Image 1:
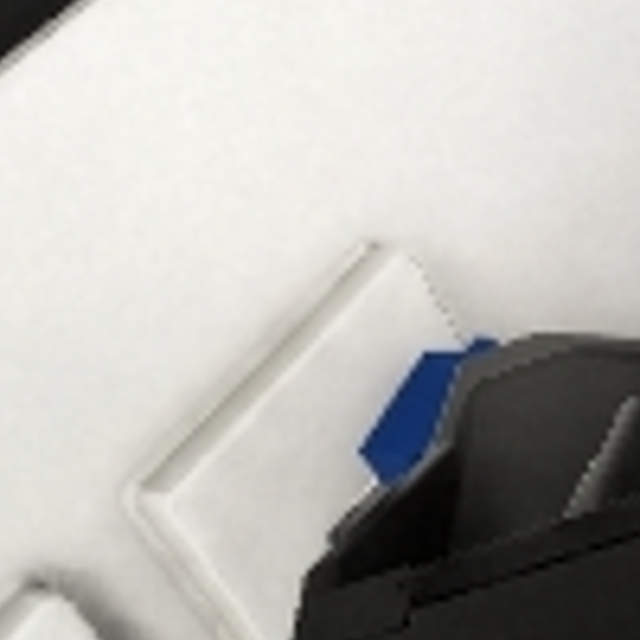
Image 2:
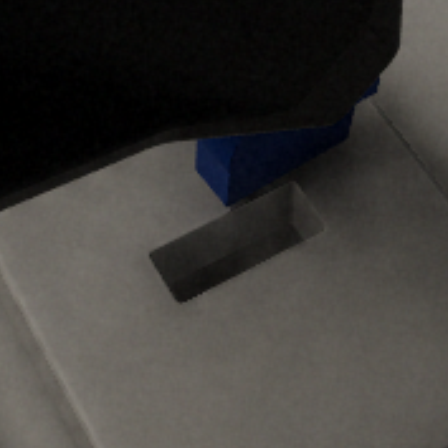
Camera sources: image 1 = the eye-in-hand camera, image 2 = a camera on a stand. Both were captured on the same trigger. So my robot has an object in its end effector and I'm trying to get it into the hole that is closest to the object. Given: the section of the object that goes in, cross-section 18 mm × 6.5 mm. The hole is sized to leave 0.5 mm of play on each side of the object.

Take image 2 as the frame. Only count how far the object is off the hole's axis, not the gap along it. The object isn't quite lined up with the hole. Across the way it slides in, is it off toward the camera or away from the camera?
away
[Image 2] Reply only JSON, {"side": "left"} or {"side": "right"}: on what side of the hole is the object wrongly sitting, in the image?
{"side": "right"}
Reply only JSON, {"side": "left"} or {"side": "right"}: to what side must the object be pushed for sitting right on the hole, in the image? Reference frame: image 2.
{"side": "left"}
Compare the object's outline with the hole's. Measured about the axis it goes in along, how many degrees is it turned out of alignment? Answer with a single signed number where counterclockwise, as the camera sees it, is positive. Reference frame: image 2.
+6 degrees
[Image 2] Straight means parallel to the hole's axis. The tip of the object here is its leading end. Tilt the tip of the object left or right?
Right
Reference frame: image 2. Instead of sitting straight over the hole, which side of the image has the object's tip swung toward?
Left
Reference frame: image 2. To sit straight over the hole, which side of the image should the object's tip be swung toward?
Right
